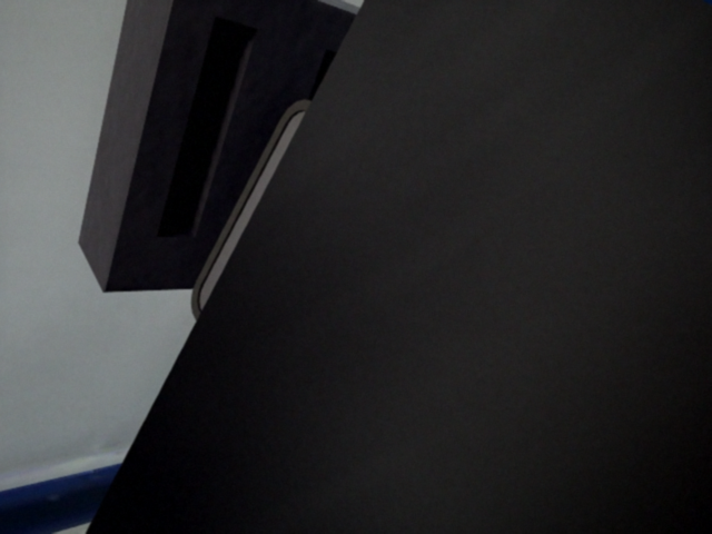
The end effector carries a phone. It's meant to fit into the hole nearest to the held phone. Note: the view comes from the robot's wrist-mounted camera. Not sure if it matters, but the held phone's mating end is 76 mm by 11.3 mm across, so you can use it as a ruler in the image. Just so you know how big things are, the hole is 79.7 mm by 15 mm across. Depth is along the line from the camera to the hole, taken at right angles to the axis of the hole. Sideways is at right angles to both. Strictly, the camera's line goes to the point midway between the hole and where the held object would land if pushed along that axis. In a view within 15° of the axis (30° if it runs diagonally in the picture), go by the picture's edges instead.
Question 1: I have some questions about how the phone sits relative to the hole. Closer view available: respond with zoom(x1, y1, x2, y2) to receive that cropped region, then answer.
zoom(80, 0, 490, 410)
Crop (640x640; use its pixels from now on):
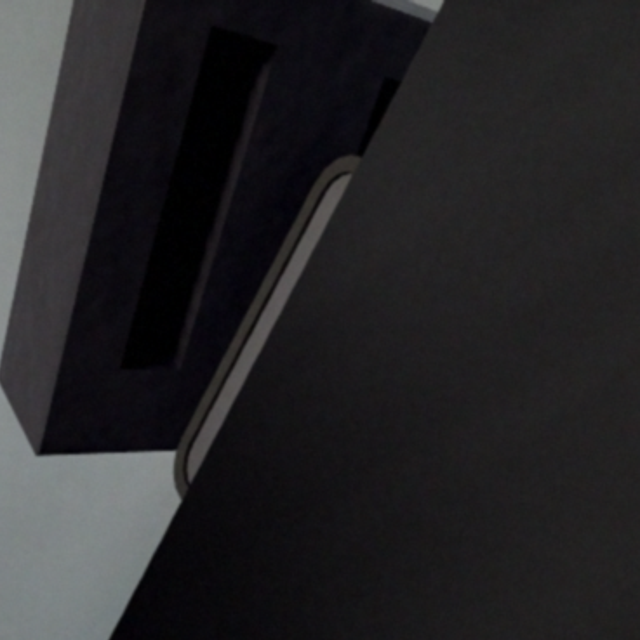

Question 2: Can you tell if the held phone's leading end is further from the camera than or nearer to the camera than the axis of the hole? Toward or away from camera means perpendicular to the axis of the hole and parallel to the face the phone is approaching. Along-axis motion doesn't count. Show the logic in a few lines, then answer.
Leading end at (267, 323), hole at (194, 216)
Gap along the axis ≈ 35.1 mm
Pushed straight in, it lands at (197, 244)
Its miss has a component of 23.3 px further from the camera
Scale that way ≈ 3.88 px/mm
Offset = 23.3 / 3.88 = 6.0 mm
Answer: further

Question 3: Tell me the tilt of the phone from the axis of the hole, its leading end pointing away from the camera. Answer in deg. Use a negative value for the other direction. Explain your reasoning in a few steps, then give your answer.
If it were straight, the phone would be seen about 41° from end-on
It's seen about 41° from end-on
Its back end leans 41 - 41 = 0°
Answer: 0

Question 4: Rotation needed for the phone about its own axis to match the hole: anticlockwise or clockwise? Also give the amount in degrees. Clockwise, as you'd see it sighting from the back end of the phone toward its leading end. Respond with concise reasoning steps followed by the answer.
Across its leading end, its midline runs from (193, 461) to (346, 173)
Matched to the hole, that would run from (226, 463) to (314, 162)
So it's rolled about 14° clockwise
Answer: 14° anticlockwise

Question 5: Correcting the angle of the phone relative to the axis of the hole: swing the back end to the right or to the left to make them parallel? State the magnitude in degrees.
4° left

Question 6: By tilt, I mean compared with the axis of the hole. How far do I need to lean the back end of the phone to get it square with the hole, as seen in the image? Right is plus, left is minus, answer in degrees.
-4°

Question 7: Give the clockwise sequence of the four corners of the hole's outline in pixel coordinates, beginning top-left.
(212, 26), (277, 45), (179, 370), (119, 369)

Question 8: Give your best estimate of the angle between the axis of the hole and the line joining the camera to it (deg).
34

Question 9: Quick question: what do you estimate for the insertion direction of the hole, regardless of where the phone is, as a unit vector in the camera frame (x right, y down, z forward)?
[-0.55, -0.56, 0.61]

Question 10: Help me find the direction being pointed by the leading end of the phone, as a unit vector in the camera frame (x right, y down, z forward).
[-0.60, -0.51, 0.62]
